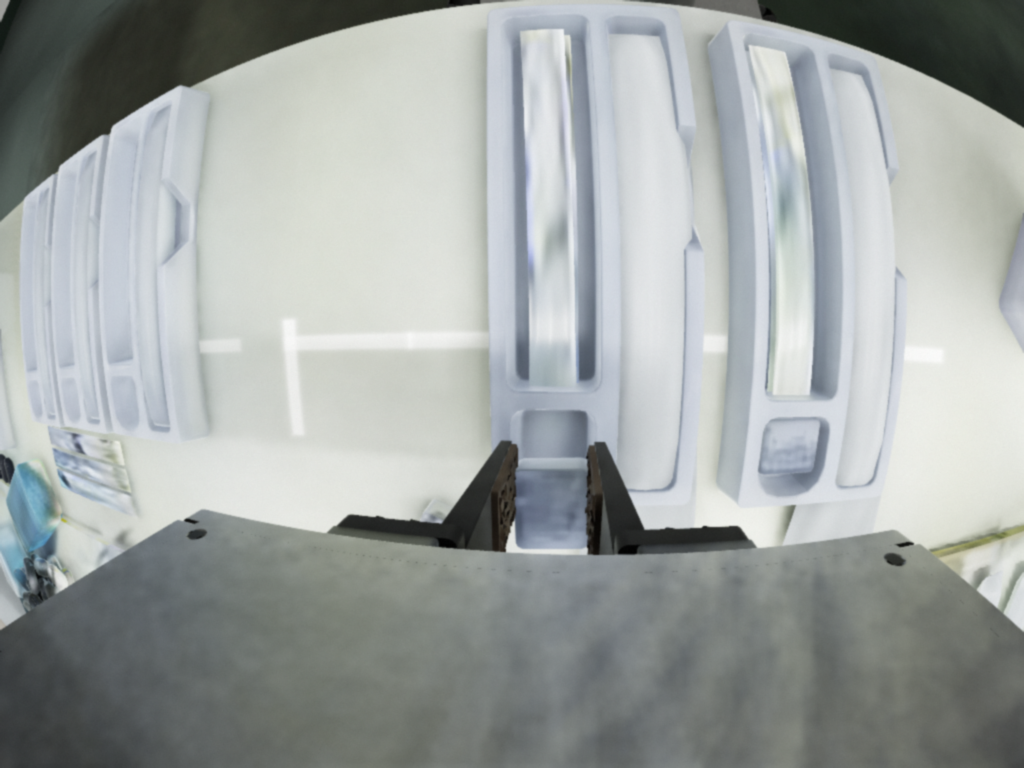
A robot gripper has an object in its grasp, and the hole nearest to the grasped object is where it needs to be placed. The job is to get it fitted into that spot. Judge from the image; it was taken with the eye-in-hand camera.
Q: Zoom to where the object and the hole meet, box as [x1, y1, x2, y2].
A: [490, 370, 720, 600]
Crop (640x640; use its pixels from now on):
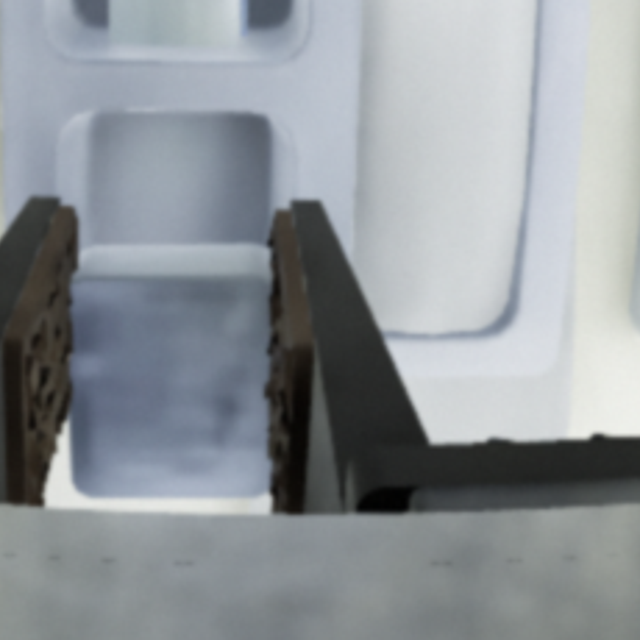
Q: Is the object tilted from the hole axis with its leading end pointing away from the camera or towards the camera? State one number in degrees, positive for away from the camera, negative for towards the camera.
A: 4
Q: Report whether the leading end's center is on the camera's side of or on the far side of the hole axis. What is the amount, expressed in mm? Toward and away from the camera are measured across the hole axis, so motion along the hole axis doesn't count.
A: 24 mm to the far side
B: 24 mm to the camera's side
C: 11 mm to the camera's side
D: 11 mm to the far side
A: D
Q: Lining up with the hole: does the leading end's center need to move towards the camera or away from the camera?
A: towards
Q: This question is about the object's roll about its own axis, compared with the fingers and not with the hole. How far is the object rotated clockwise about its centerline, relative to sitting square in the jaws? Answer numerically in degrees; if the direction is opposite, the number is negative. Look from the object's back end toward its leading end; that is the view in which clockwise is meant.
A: -2
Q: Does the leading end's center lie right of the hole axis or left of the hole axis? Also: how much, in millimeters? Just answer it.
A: 3 mm right
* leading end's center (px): (176, 348)
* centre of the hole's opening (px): (173, 223)
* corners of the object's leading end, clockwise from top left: (77, 243), (272, 240), (271, 447), (84, 448)
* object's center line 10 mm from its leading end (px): (173, 374)
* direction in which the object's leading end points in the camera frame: [0.13, -0.10, 0.99]
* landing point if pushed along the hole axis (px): (183, 290)
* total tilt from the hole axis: 4°
